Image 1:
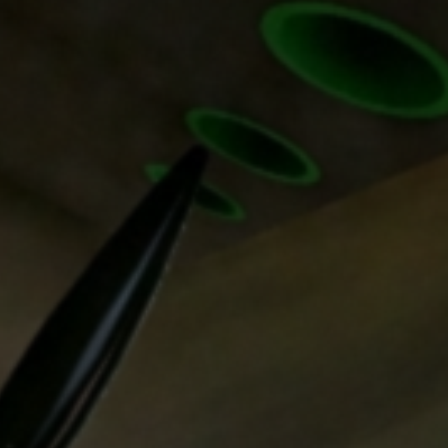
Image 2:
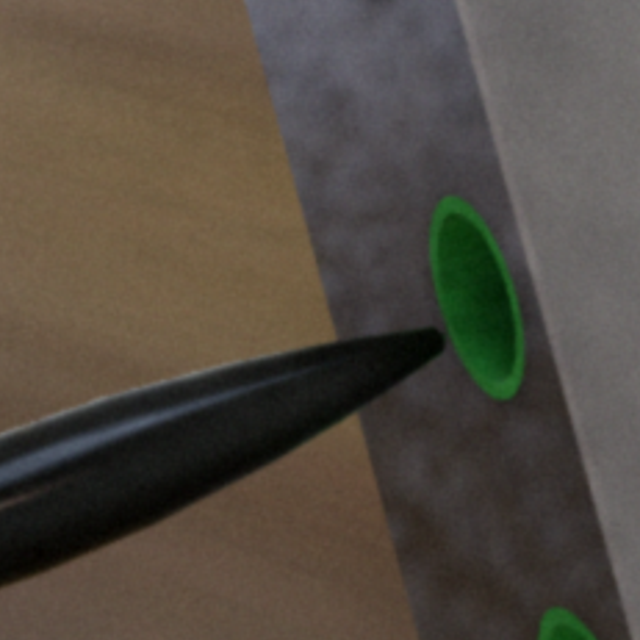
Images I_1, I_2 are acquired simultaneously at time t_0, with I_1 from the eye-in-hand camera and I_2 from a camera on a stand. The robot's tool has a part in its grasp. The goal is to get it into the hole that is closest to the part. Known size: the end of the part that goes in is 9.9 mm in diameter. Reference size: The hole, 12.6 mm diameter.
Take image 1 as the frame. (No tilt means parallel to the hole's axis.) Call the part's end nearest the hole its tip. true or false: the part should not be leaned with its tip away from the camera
false
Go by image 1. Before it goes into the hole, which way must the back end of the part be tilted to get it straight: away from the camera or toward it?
The back end must be tilted 5° toward the camera.
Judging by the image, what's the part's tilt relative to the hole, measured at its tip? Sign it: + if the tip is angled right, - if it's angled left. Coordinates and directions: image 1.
3°
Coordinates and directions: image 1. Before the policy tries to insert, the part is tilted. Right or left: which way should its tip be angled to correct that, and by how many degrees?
Left, 3 degrees
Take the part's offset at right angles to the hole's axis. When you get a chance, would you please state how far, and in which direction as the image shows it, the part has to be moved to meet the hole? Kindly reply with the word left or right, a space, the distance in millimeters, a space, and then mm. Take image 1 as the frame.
right 4.4 mm
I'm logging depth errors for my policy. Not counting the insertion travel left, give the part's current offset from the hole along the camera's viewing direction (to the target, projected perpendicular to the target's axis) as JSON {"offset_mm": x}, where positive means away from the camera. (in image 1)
{"offset_mm": 1.9}
